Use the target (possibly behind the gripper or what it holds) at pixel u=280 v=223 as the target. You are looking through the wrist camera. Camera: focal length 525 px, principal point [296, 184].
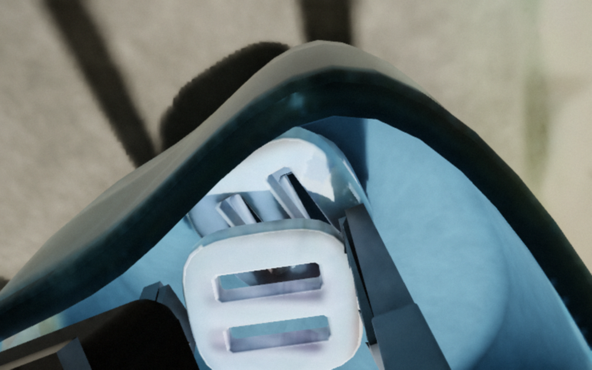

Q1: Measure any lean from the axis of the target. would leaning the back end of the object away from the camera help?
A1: yes

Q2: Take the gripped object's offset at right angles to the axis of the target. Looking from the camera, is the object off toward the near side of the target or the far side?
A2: Far side
